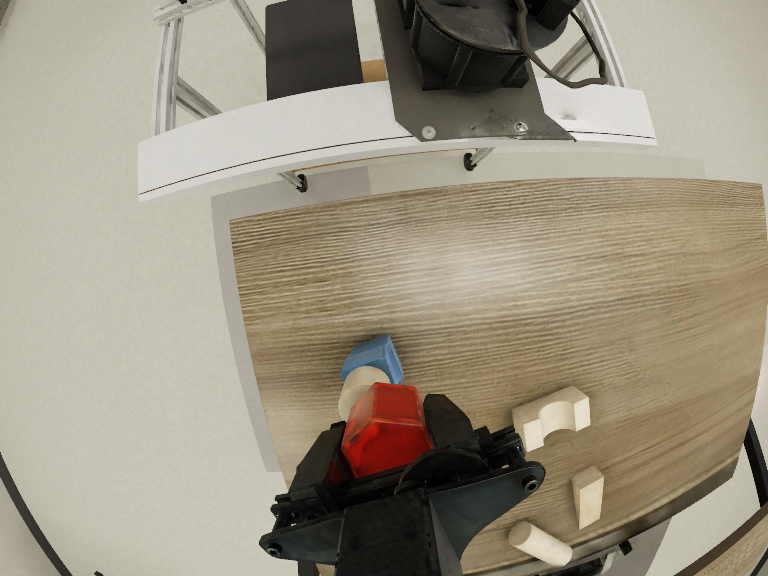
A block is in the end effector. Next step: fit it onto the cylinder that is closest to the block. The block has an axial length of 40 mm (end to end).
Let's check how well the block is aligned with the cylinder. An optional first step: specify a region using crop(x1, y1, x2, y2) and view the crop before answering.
crop(320, 330, 480, 490)
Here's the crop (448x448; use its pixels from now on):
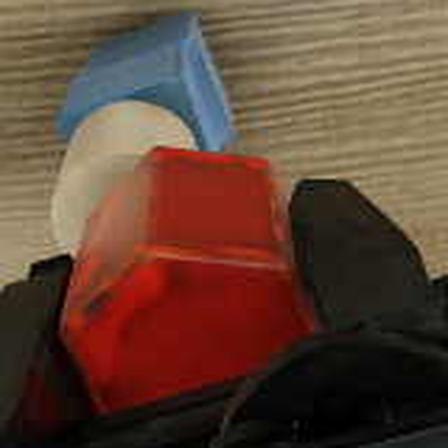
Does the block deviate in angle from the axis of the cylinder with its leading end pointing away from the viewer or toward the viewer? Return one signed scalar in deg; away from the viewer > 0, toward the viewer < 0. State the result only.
0
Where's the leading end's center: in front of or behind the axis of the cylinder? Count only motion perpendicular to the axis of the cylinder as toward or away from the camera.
behind
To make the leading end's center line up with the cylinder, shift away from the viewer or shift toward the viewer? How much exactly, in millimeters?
toward, 1.8 mm
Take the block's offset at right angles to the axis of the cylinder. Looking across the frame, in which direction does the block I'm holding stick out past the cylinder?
To the right.
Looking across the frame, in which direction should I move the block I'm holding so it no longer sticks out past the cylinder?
To the left.
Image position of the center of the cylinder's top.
x=125, y=221
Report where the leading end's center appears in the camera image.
x=193, y=235
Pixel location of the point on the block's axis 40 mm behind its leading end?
x=194, y=352
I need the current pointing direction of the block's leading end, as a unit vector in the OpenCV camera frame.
[0.01, -0.11, 0.99]
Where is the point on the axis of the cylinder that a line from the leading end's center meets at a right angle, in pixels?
x=125, y=223
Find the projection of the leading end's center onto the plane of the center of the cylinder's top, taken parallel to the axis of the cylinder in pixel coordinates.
x=193, y=233
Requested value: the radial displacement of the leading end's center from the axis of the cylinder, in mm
12.9 mm
